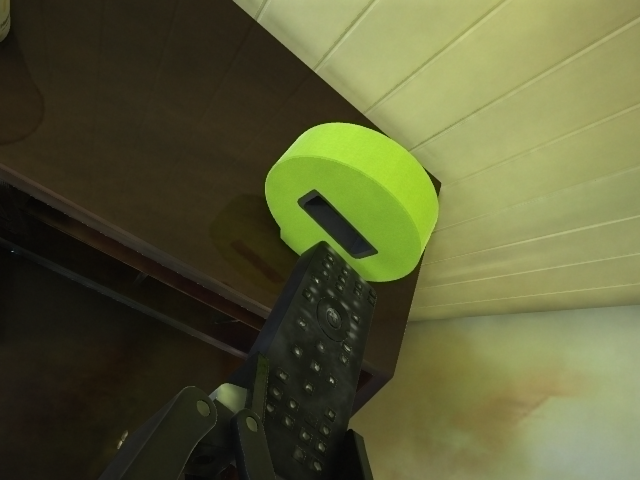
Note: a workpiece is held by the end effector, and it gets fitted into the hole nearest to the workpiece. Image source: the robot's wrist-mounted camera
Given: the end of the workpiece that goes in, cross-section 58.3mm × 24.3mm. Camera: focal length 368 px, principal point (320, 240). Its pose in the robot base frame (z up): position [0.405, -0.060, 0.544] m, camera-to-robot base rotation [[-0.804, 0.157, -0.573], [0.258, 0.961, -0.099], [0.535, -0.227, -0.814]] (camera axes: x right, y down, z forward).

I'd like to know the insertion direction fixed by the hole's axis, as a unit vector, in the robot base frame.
[-0.79, -0.61, 0.00]
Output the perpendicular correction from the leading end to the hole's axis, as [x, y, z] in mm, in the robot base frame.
[9.2, -11.9, -15.0]
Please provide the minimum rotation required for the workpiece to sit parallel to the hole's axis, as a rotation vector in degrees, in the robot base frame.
[-13, 16, 2]
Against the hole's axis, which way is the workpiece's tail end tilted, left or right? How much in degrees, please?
right, 6°
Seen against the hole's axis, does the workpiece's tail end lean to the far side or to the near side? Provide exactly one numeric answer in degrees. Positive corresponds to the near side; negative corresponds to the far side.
20
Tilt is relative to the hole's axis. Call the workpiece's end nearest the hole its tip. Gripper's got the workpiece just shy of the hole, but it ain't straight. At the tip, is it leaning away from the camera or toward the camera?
Away
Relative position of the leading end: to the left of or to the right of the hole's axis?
right
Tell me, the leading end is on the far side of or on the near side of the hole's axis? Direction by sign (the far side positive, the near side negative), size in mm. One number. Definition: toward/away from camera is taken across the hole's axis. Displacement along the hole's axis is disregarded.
-8.2
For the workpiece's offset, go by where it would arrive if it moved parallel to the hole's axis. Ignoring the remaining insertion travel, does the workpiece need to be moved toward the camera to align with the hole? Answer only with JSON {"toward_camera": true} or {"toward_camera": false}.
{"toward_camera": false}
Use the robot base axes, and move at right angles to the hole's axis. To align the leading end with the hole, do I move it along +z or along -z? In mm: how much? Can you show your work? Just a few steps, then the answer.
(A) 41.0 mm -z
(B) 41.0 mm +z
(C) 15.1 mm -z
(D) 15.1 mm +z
Move right ≈ -19.6 mm, along [-0.57, 0.73, 0.38]
Move to the far side ≈ 8.2 mm, along [-0.23, 0.30, -0.93]
z: -19.6 × 0.38 + 8.2 × -0.93 = -15.1 mm
Final answer: C
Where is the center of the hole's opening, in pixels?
(336, 226)
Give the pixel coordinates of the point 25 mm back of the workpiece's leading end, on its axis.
(331, 296)
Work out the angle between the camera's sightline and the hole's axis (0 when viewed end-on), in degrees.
56°
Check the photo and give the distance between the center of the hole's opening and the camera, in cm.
28.6 cm
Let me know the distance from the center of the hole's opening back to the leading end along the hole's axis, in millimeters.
36.7 mm
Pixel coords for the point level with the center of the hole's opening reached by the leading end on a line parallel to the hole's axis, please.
(361, 235)
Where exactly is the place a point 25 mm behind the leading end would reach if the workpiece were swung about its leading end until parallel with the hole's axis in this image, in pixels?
(323, 300)
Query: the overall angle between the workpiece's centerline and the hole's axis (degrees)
21°
